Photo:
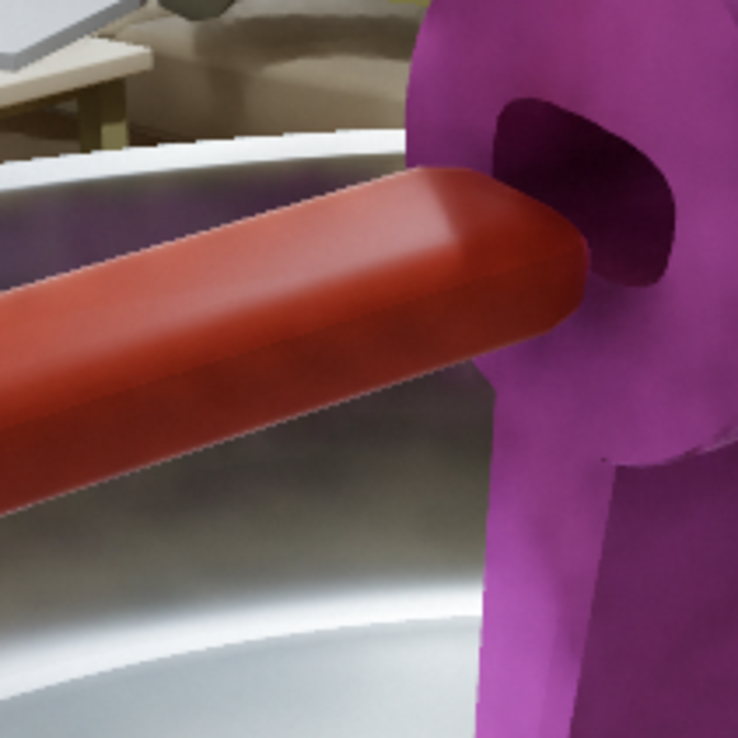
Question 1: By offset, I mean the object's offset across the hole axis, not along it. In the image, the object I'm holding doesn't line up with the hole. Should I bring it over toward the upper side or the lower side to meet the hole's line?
upper
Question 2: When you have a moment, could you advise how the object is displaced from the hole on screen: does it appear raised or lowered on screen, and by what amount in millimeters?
Lowered, 2 mm
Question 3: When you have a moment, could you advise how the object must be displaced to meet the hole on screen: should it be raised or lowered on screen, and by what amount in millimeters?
Raised, 2 mm
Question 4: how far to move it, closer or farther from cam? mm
closer, 4 mm
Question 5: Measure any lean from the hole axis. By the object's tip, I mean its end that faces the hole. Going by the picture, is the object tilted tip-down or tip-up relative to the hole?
tip-up
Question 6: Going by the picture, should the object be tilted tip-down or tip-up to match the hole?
tip-down
